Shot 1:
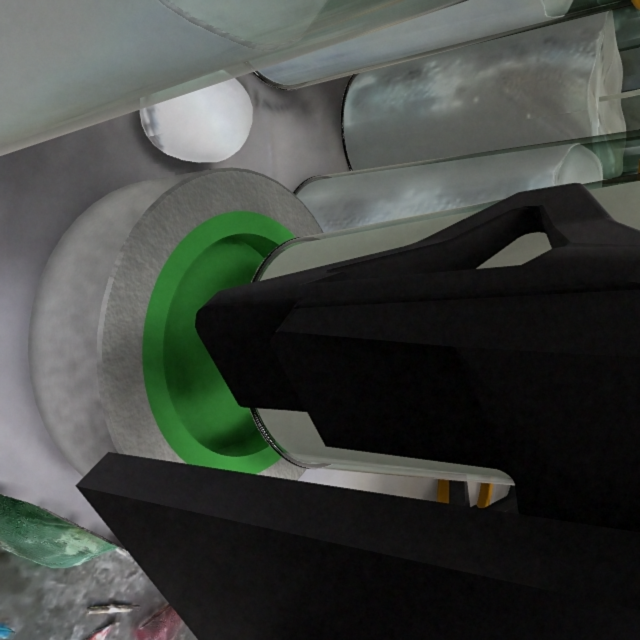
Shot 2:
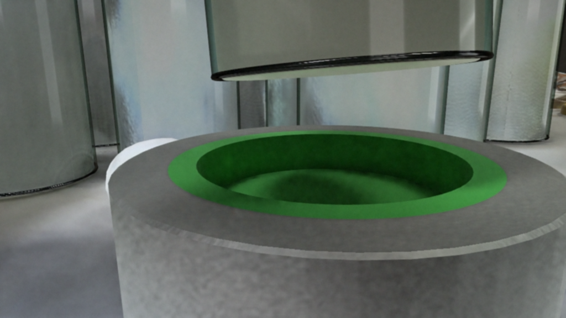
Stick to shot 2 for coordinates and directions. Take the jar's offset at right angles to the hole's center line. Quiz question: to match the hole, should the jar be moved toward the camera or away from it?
Toward it
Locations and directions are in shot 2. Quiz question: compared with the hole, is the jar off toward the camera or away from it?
Away from it
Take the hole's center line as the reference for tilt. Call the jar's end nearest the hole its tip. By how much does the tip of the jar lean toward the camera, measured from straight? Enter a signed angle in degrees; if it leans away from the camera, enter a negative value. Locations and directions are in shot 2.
4°
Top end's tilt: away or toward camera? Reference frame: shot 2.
away
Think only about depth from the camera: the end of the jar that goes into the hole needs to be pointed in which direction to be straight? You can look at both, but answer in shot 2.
Away from the camera
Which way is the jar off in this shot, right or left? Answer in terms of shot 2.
It's off to the right.
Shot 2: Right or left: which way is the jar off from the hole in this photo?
It's off to the right.
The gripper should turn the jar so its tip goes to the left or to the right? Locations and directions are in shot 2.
So the tip goes to the left.
